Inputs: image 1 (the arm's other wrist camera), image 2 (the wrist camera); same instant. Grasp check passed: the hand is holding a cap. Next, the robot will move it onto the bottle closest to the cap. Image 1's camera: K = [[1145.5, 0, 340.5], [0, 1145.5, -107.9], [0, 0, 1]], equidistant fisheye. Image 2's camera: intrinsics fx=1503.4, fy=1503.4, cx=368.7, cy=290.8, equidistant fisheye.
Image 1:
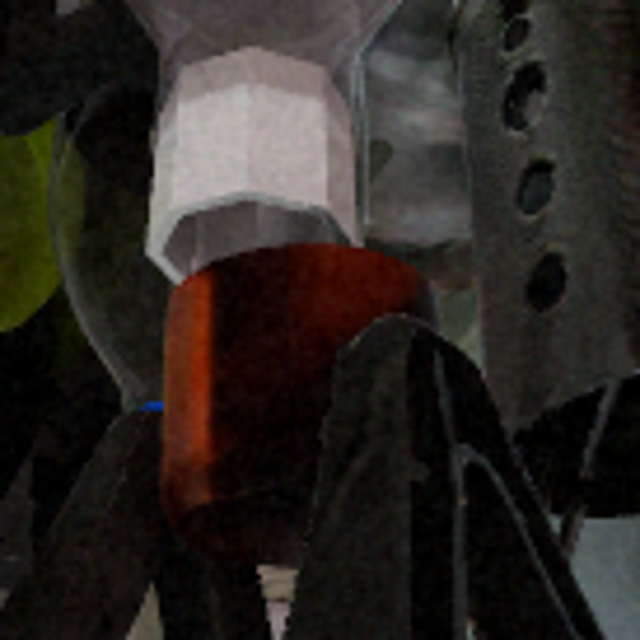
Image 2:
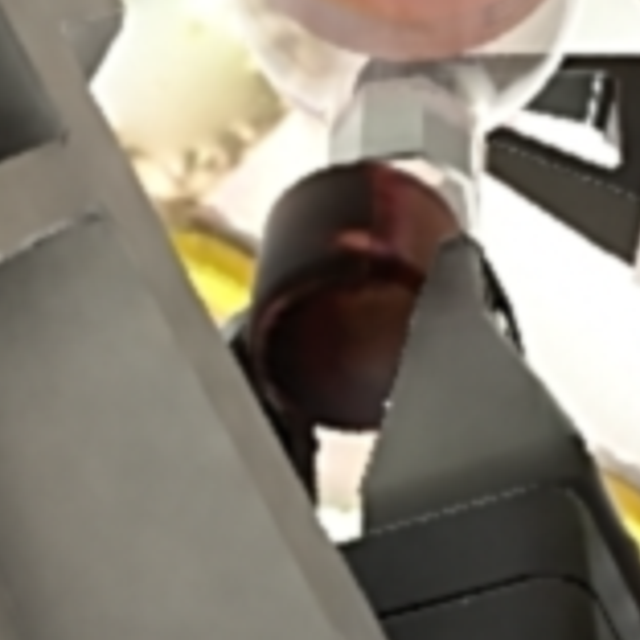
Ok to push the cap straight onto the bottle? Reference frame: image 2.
Not yet. Swing the cap's back end 2° away from the camera, pivoting on its leading end. Shift the cap 5.3 mm right. Then slide it straight on.
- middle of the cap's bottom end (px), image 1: (302, 315)
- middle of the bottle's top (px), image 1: (252, 253)
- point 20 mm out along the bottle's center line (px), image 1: (249, 419)
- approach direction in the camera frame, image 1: [-0.03, -0.61, 0.79]
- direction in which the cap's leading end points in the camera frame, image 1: [-0.06, -0.64, 0.77]
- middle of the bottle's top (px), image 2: (402, 215)
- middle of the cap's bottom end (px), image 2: (362, 249)
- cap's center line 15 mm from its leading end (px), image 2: (356, 315)
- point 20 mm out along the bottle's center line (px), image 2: (400, 305)
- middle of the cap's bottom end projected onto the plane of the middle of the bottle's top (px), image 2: (364, 213)
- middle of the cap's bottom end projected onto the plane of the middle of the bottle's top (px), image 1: (301, 248)
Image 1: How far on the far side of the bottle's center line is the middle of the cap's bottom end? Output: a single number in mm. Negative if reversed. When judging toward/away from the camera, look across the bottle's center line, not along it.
-1.0
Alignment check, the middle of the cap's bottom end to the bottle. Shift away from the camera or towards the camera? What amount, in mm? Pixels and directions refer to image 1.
1.0 mm away
